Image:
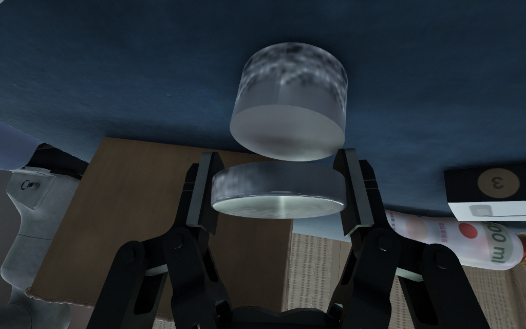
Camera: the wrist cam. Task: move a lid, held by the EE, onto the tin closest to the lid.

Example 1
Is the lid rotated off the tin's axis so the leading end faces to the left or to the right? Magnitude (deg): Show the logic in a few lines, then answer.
Leading end at [277, 184]
10 mm back along its center line: [277, 205]
If it were straight, that would be at [274, 204]
The difference has a component of 3.3 px to the right
At about 2.16 px/mm, that's 3.3 / 2.16 = 1.5 mm
Its rear end leans asin(1.5 / 10) = 9° that way, so its leading end points to the left
So: left, 9°
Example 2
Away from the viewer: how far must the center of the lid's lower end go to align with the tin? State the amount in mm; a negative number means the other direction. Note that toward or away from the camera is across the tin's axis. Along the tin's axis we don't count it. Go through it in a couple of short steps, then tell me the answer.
Leading end at [277, 184], tin at [285, 138]
Gap along the axis ≈ 24.7 mm
Pushed straight on, it lands at [284, 138]
Its miss has a component of 0.1 px toward the viewer
Scale that way ≈ 0.9 px/mm
Offset = 0.1 / 0.9 = 0.1 mm
So: 0.1
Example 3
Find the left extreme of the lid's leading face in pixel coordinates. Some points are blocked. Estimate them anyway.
[213, 183]
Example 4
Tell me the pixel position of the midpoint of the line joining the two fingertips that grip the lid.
[277, 160]
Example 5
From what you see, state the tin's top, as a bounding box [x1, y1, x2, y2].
[230, 104, 344, 161]
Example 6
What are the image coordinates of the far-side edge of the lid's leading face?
[275, 198]
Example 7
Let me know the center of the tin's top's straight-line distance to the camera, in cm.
12.1 cm
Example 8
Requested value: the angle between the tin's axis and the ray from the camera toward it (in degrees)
63°
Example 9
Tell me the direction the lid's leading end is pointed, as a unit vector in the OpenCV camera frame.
[0.01, -0.94, 0.35]
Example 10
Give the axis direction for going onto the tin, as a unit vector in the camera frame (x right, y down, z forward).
[0.17, -0.92, 0.35]
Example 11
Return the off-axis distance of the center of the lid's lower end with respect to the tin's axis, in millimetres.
0.4 mm
